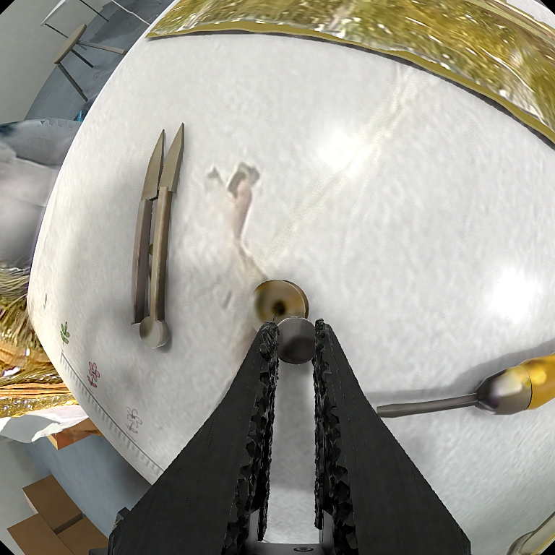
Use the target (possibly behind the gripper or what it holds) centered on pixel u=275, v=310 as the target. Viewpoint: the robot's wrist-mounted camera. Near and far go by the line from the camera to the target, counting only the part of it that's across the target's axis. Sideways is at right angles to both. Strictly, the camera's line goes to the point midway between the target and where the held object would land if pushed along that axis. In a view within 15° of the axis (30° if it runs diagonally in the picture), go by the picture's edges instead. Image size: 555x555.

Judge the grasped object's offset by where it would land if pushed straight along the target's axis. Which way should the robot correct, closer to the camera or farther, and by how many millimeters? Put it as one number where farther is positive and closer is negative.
+3.1 mm
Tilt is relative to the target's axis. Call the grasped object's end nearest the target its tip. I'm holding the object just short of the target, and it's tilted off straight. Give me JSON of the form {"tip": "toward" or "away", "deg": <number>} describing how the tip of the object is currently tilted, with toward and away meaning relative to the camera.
{"tip": "away", "deg": 12.4}
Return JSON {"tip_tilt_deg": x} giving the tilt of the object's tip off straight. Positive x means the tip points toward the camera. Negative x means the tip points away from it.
{"tip_tilt_deg": -12.4}
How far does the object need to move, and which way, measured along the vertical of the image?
13.4 mm toward the top
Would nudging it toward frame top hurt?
No
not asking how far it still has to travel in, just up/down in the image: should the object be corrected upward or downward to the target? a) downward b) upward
b
